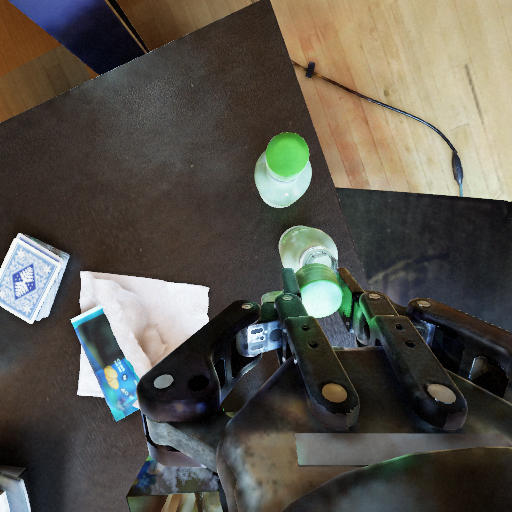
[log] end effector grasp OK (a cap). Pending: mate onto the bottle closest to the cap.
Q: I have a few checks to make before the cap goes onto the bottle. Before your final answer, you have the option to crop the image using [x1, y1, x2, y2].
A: [250, 210, 360, 320]
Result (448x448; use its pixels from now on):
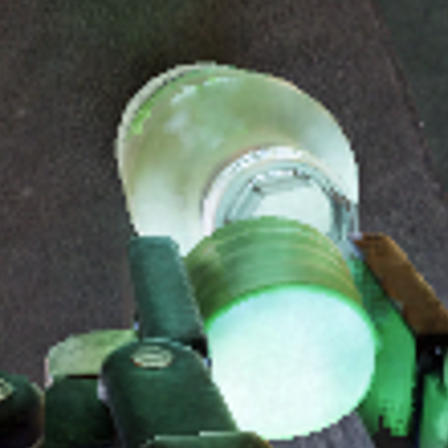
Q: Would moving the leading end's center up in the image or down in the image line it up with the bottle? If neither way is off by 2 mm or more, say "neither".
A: Up
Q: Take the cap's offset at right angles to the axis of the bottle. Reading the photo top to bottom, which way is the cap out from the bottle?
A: Toward the bottom
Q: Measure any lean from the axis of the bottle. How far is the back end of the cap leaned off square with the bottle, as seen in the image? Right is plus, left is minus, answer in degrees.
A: 3.1°
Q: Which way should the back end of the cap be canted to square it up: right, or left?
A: It should be canted left.
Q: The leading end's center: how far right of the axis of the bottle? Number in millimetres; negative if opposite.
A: -7.4
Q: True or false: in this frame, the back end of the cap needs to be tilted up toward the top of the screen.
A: True
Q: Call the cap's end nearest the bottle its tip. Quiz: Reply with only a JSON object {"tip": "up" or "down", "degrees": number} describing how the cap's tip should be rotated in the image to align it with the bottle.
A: {"tip": "down", "degrees": 20.2}
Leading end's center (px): [259, 291]
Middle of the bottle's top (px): [299, 243]
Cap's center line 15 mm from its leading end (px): [279, 353]
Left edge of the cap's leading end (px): [170, 293]
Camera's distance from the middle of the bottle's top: 17.9 cm
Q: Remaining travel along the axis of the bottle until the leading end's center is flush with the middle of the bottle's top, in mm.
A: Unclear from nearly end-on: about 2 to 21 mm. A look from the side would settle it.
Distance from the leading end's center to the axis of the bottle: 9.2 mm
